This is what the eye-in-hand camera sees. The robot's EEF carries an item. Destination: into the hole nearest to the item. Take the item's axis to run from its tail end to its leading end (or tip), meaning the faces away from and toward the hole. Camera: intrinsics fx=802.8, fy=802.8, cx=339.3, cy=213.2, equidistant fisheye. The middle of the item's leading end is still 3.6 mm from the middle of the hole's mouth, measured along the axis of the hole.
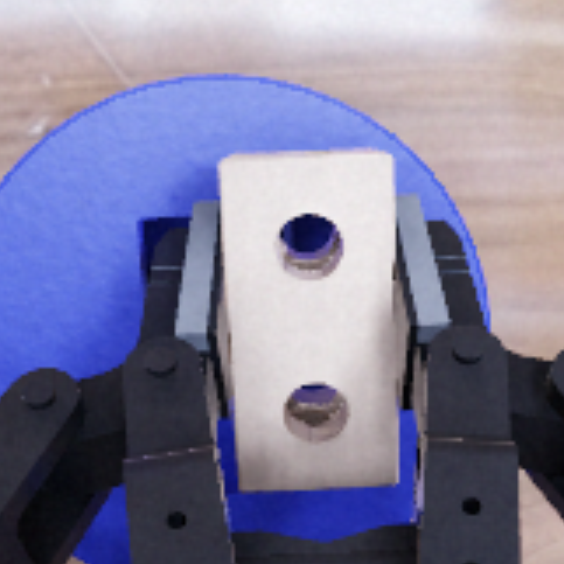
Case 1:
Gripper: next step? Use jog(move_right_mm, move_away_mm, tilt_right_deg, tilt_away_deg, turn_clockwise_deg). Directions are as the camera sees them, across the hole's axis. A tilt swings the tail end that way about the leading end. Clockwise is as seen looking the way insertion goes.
jog(-21.8, 7.5, 7, 3, -1)
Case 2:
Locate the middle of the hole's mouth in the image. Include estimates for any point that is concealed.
(224, 361)
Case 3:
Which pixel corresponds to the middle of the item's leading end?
(308, 296)
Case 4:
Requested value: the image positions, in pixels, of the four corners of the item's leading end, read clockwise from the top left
(231, 153), (374, 148), (381, 427), (246, 434)
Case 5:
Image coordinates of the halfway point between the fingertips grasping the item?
(308, 254)
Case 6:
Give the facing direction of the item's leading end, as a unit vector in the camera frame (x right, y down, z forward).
[-0.06, -0.11, 0.99]
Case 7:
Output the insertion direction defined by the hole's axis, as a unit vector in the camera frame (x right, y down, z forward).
[-0.19, -0.11, 0.98]
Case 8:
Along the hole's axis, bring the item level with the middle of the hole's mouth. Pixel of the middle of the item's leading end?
(305, 292)
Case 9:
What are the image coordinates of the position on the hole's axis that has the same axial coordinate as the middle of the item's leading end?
(224, 366)
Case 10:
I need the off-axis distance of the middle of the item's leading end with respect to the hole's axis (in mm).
23 mm
